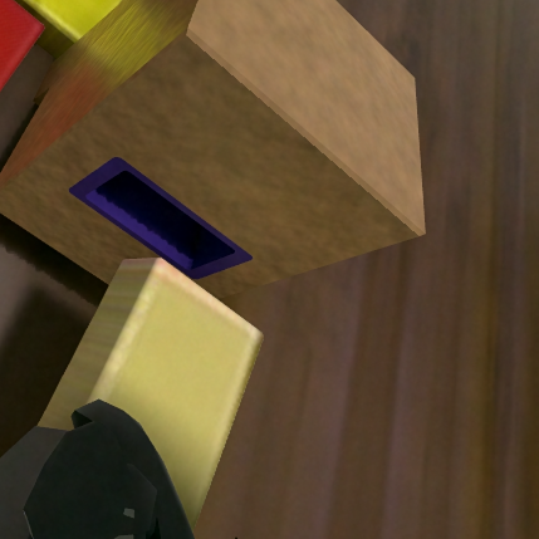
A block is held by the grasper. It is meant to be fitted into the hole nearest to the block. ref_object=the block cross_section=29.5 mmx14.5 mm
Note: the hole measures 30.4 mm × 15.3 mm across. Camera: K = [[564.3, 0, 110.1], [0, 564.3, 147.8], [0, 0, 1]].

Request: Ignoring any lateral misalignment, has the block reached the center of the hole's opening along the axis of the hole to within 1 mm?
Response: No

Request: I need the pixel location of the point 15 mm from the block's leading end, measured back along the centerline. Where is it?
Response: [163, 364]

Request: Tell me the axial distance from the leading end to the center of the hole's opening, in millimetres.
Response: 10.0

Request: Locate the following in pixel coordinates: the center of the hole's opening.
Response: [159, 224]

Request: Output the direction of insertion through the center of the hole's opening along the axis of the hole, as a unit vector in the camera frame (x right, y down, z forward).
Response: [0.30, -0.71, 0.64]

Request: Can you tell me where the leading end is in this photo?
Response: [193, 295]

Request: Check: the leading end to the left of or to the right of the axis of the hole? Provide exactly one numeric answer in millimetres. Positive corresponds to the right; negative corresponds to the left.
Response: 10.5

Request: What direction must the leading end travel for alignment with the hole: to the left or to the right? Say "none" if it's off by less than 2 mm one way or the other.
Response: Left

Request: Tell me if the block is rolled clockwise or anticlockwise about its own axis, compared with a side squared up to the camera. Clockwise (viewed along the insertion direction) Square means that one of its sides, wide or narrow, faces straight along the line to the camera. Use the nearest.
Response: Clockwise

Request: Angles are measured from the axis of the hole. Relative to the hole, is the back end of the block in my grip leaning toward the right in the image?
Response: No

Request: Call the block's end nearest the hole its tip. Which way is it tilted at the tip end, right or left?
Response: right

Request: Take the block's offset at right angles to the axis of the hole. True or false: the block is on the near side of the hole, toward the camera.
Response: False

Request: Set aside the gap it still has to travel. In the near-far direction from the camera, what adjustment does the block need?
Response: Move it nearer the camera.

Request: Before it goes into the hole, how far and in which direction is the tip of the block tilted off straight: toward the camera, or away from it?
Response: 13° toward the camera

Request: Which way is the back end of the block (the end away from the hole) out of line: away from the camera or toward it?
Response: Away from the camera

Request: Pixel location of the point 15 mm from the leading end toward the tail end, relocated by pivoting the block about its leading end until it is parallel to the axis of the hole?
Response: [176, 365]

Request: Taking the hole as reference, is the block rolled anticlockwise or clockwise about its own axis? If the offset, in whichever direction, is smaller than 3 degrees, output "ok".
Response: ok

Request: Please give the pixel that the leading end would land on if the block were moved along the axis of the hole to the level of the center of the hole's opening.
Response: [203, 254]

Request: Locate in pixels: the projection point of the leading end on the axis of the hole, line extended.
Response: [147, 264]
